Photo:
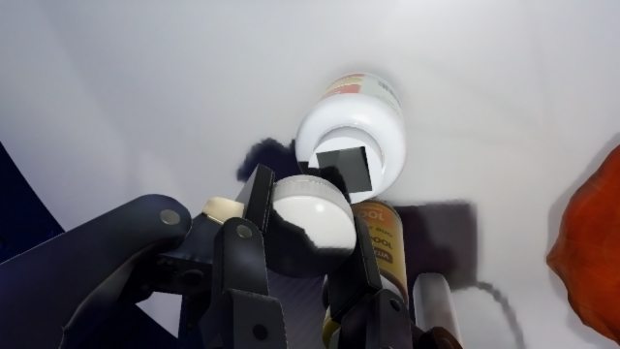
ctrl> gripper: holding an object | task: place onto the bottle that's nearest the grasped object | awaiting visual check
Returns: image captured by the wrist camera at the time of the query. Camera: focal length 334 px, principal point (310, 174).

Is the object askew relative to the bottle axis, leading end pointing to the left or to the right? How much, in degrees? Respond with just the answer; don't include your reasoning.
12° left
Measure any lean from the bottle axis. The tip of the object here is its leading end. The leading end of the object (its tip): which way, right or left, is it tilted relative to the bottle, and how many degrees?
Left, 12°
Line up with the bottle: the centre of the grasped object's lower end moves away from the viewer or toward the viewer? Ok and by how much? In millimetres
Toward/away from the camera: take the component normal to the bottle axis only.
14.9 mm toward
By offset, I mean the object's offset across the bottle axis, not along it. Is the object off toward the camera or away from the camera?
away from the camera
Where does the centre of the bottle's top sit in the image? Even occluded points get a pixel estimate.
(344, 172)
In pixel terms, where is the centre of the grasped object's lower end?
(303, 213)
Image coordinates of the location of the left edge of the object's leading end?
(259, 204)
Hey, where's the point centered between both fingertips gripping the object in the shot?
(302, 209)
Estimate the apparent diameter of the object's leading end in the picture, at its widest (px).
89
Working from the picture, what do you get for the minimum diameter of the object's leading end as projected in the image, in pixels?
72
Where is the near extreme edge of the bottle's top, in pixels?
(356, 138)
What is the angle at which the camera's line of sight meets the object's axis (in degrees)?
37
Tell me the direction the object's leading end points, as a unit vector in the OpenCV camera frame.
[0.00, -0.50, 0.87]
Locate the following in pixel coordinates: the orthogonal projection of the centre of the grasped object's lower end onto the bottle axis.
(339, 191)
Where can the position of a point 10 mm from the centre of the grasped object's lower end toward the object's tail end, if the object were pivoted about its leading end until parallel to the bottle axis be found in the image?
(297, 227)
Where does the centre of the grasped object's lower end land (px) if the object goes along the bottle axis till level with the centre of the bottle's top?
(311, 192)
